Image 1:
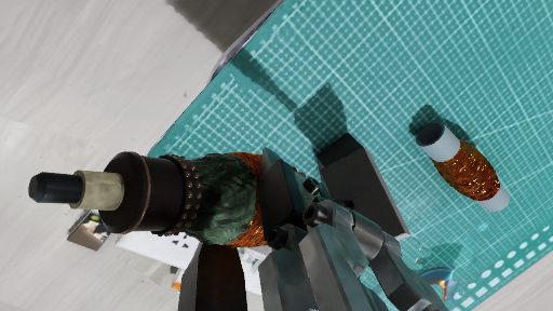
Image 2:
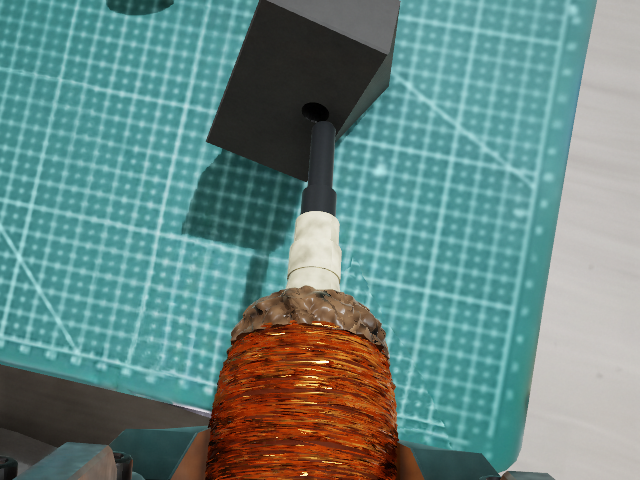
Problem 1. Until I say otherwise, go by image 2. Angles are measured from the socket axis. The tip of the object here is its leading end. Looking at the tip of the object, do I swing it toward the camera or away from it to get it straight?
Toward
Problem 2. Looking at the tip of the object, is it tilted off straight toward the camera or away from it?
Away
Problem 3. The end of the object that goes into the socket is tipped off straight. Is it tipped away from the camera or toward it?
away
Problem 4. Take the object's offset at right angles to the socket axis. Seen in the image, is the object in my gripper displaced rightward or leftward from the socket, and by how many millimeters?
Rightward, 3 mm
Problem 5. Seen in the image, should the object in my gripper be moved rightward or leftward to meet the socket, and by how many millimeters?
Leftward, 3 mm
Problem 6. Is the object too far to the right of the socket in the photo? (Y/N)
Y
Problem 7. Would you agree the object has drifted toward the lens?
No
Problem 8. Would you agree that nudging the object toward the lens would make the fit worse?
No
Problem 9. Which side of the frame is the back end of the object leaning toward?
Right
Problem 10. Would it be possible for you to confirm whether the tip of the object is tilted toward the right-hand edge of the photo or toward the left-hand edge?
It is tilted toward the left-hand edge.
